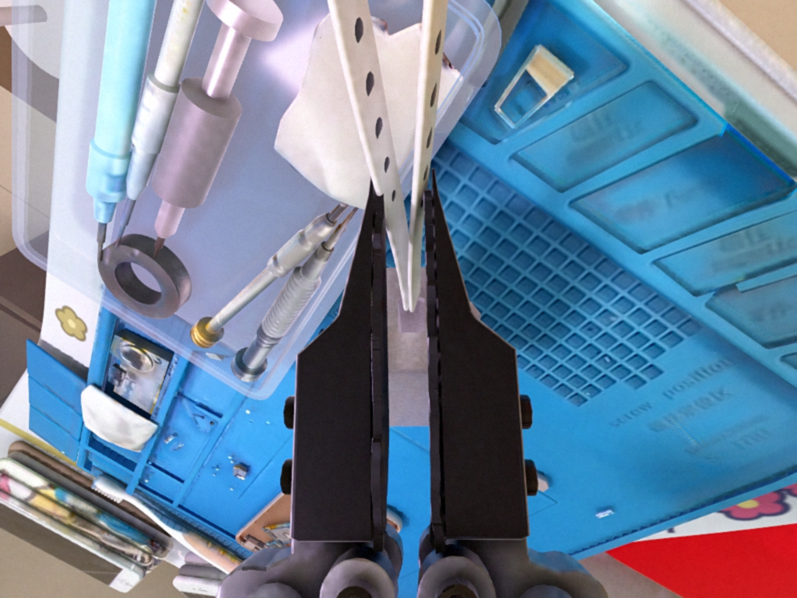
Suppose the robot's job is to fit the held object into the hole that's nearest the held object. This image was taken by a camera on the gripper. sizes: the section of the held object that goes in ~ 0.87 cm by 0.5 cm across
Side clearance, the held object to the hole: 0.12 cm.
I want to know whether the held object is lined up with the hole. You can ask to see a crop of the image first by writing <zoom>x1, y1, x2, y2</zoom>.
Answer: <zoom>320, 220, 480, 380</zoom>
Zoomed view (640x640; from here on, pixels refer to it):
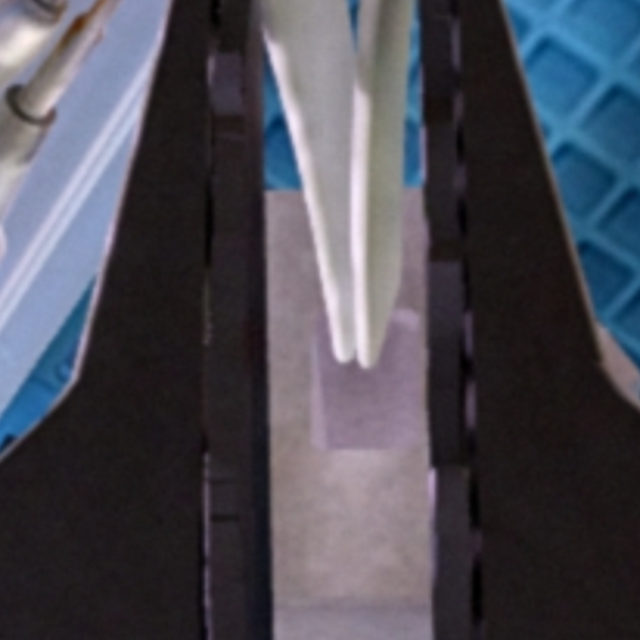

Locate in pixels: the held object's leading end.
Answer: (368, 317)

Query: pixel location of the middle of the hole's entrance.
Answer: (365, 378)

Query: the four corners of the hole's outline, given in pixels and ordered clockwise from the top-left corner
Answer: (313, 310), (418, 308), (421, 448), (310, 450)

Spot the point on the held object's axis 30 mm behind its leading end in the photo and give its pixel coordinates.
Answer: (351, 54)

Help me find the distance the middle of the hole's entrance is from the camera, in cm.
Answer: 12.7 cm

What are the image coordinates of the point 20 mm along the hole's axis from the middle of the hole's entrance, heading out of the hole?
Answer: (353, 206)

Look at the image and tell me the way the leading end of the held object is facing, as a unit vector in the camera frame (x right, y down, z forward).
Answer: [0.06, 0.47, 0.88]

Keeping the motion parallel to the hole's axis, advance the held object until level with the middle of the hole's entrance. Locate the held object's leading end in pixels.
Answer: (369, 338)

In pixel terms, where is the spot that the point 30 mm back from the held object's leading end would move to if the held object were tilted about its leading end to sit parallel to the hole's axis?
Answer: (348, 22)

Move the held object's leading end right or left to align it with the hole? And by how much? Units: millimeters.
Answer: 0 mm

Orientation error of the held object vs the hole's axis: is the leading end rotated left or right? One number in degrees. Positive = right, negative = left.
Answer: 0

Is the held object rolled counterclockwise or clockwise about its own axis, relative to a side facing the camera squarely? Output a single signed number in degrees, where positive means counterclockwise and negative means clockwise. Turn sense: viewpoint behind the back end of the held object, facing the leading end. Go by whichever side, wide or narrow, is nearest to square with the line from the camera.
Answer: -18

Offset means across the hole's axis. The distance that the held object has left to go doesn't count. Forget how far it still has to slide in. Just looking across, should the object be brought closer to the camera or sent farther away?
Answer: closer

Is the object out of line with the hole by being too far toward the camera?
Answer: No

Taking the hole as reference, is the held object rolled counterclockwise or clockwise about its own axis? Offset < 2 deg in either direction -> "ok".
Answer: clockwise

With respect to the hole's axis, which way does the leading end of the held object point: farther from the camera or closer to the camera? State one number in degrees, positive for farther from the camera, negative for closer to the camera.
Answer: 4

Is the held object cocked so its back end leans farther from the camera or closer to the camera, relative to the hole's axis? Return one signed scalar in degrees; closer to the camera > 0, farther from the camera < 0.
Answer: 4
